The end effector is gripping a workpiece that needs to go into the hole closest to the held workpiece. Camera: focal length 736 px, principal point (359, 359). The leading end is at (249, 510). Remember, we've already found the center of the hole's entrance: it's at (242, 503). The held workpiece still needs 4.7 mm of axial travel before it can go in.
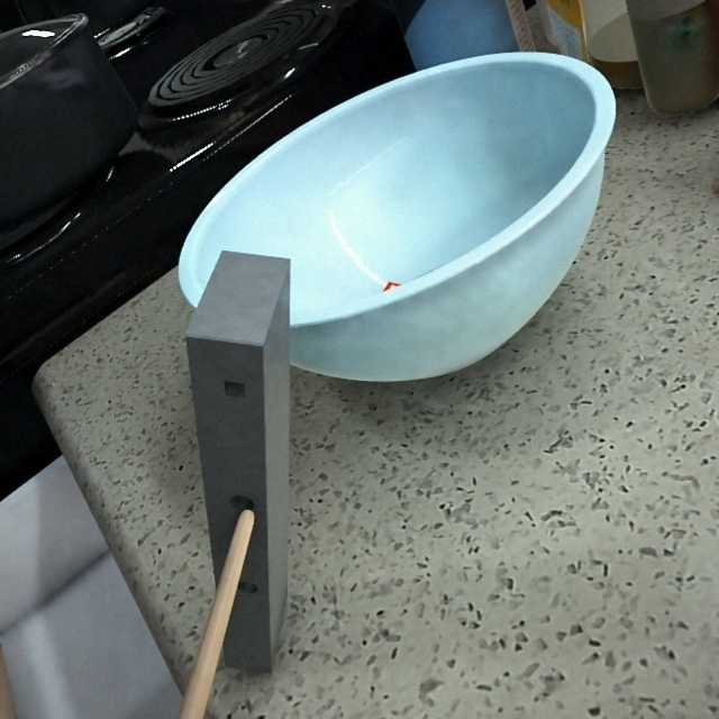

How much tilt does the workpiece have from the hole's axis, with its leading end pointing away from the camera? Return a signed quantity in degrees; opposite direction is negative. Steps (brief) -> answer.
If it were straight, the workpiece would be seen about 56° from end-on
It's seen about 80° from end-on
Its back end leans 80 - 56 = 24° away from the camera, so its leading end points towards the camera
Answer: -24

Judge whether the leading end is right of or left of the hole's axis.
Right

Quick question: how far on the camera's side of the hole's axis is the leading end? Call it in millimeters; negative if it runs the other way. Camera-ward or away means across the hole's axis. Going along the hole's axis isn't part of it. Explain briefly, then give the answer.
Leading end at (249, 510), hole at (242, 503)
Gap along the axis ≈ 4.7 mm
Pushed straight in, it lands at (253, 494)
Its miss has a component of 11.2 px towards the camera
Scale that way ≈ 2.39 px/mm
Offset = 11.2 / 2.39 = 4.7 mm
Answer: +4.7

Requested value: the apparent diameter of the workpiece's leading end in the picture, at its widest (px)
14 px

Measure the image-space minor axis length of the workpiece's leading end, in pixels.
3 px

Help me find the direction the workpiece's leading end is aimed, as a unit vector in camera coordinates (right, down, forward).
[0.22, -0.89, 0.40]
